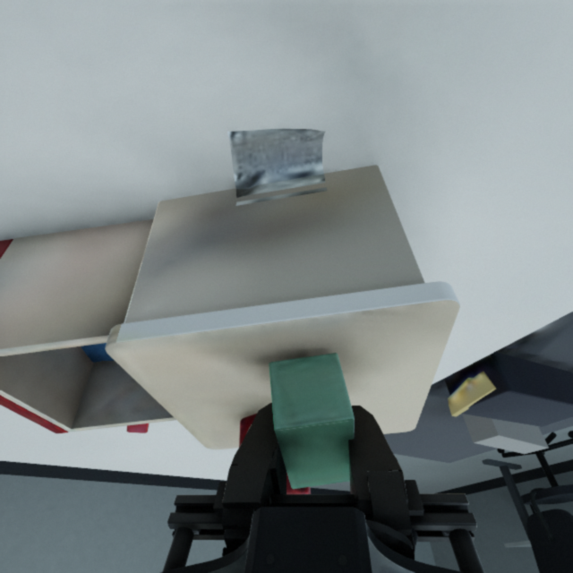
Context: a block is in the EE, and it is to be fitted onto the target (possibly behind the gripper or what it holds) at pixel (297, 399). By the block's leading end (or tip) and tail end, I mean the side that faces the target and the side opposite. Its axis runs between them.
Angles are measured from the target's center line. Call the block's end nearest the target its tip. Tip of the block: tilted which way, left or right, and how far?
3° to the left
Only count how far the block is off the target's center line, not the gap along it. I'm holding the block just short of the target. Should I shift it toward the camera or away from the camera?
I should shift it away from the camera.
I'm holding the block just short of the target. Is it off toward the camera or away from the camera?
It's off toward the camera.
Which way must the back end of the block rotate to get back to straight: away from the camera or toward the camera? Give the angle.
Away from the camera, 8°
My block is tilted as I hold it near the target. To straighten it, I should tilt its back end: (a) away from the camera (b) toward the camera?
a
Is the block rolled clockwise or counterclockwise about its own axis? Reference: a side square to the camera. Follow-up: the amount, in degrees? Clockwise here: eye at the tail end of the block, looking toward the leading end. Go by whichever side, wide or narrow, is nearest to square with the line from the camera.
Clockwise, 1 deg
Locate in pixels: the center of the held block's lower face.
(307, 393)
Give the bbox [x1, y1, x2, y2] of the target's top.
[92, 297, 473, 451]
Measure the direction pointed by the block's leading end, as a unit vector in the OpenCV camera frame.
[-0.09, -0.65, 0.76]
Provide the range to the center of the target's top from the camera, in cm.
20.4 cm
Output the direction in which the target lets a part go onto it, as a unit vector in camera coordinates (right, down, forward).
[-0.05, -0.76, 0.65]
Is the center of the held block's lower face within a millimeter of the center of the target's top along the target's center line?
No
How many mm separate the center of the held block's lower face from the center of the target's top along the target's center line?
9 mm
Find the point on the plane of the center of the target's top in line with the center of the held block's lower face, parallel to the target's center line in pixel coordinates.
(306, 376)
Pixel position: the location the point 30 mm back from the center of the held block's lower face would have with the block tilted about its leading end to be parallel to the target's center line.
(314, 461)
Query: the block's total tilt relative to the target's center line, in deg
9 deg
